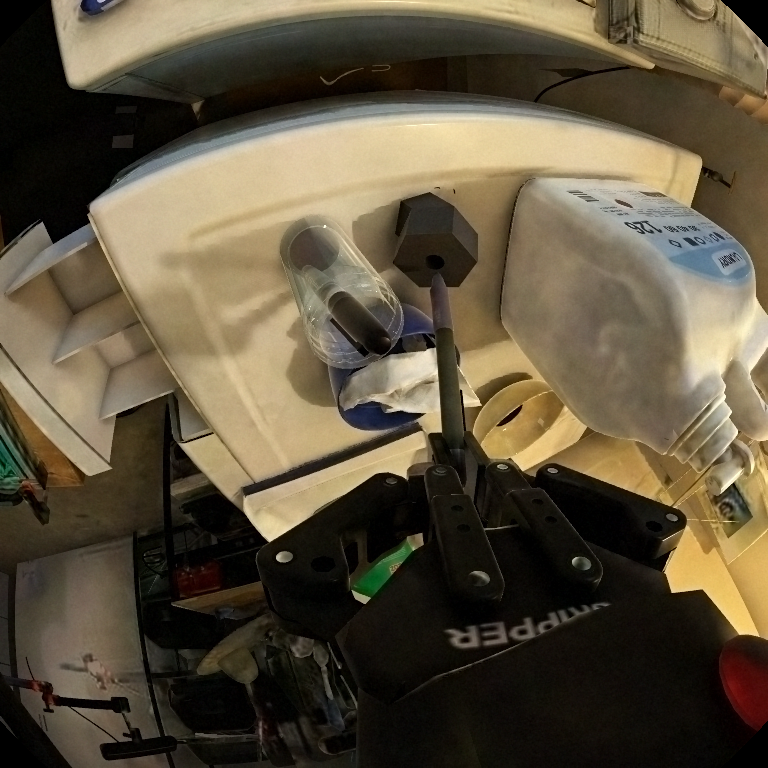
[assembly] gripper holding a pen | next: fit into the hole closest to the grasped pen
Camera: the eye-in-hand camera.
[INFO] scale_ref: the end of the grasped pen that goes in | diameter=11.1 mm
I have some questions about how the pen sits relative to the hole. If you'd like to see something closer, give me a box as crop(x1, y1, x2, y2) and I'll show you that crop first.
crop(380, 220, 480, 320)
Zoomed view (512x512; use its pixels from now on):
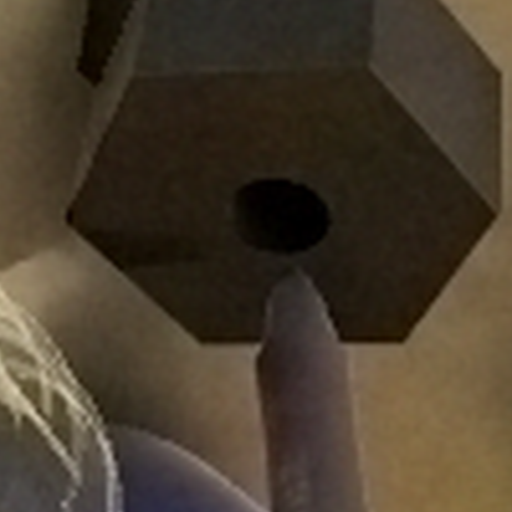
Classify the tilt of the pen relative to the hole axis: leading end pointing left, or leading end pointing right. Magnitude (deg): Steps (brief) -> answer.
Leading end at x=290, y=272
30 mm back along its center line: x=313, y=453
If it were straight, that would be at x=267, y=458
The difference has a component of 44.0 px right
At about 8.93 px/mm, that's 44.0 / 8.93 = 4.9 mm
Its tail end leans asin(4.9 / 30) = 9° that way, so its leading end points left
So: 9° left
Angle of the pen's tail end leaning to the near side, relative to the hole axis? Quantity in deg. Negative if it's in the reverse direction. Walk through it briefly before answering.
If it were straight, the pen would be seen about 45° from end-on
It's seen about 43° from end-on
Its tail end leans 45 - 43 = 2° to the near side, so its leading end points to the far side
So: 2
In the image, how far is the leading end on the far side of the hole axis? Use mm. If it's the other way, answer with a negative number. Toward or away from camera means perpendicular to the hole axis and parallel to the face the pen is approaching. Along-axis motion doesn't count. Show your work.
Leading end at x=290, y=272, hole at x=278, y=217
Gap along the axis ≈ 5.9 mm
Pushed straight in, it lands at x=294, y=239
Its miss has a component of 20.0 px to the far side
Scale that way ≈ 5.75 px/mm
Offset = 20.0 / 5.75 = 3.5 mm
So: 3.5
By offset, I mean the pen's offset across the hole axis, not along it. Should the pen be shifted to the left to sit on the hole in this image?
Yes
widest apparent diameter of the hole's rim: 103 px
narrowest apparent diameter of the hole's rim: 73 px
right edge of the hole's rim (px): x=330, y=224
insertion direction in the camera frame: [0.17, -0.88, 0.43]
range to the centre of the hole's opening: 22.6 cm
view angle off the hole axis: 43°
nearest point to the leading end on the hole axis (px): x=274, y=249
